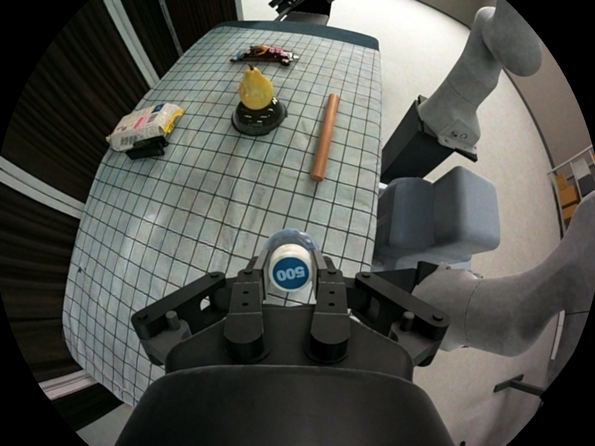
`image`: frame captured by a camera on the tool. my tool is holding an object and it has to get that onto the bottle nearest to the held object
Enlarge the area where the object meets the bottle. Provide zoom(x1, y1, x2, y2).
zoom(250, 210, 350, 310)
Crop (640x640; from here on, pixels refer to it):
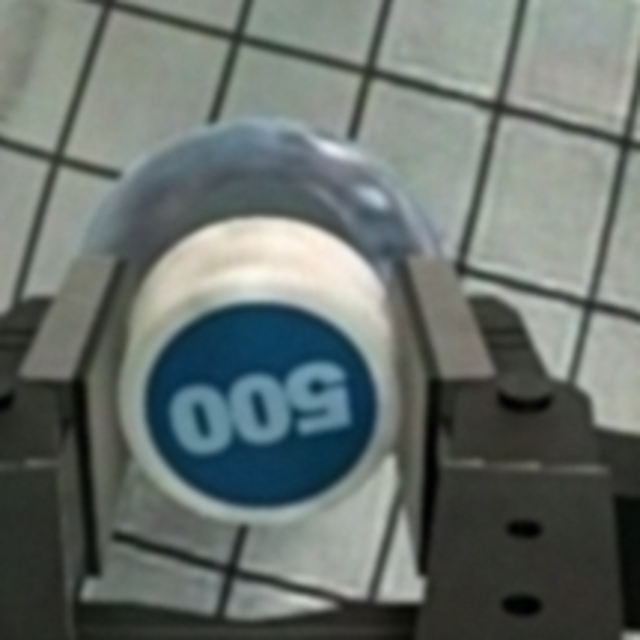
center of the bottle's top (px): (262, 275)
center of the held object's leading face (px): (261, 344)
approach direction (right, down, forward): [-0.04, 0.25, 0.97]
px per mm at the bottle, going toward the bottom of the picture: 7.9
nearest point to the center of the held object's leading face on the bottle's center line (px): (262, 266)
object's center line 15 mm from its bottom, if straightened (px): (262, 335)
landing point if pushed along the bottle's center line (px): (261, 348)
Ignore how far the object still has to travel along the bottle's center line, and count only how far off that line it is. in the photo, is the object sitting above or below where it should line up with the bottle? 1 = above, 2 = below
2
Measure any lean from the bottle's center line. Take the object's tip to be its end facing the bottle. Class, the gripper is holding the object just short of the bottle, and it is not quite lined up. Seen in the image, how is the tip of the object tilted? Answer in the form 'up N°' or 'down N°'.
up 27°
